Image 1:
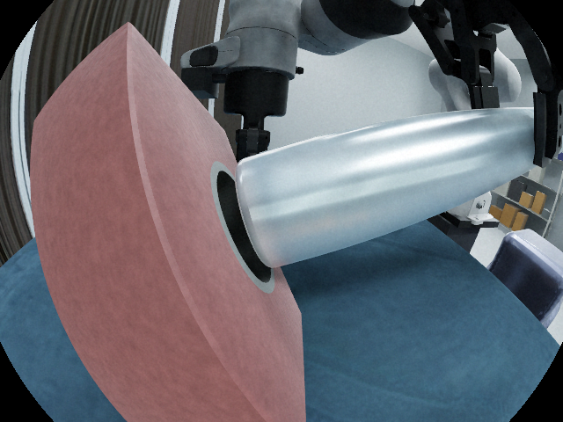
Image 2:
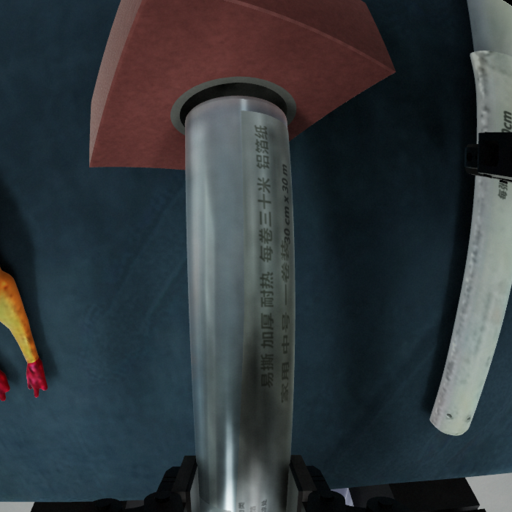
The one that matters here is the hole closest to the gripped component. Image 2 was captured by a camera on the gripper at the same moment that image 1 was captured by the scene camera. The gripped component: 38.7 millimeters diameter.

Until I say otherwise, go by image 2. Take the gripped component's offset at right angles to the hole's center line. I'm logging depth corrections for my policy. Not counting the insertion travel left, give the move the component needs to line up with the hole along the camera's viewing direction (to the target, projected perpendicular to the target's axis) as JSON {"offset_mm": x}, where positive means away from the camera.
{"offset_mm": 2.6}

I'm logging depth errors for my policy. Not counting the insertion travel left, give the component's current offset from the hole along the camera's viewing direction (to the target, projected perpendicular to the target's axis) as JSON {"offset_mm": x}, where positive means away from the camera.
{"offset_mm": -2.6}

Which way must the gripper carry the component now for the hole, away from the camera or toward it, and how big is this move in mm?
Away from the camera, 2.6 mm.

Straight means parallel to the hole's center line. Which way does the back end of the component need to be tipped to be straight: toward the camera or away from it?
The back end needs to be tipped toward the camera.

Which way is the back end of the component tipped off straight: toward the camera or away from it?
The back end is tipped away from the camera.

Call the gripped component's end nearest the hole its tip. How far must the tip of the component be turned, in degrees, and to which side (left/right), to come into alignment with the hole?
4 degrees, left

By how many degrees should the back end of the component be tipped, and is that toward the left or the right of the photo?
4°, toward the right.

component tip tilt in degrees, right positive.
4
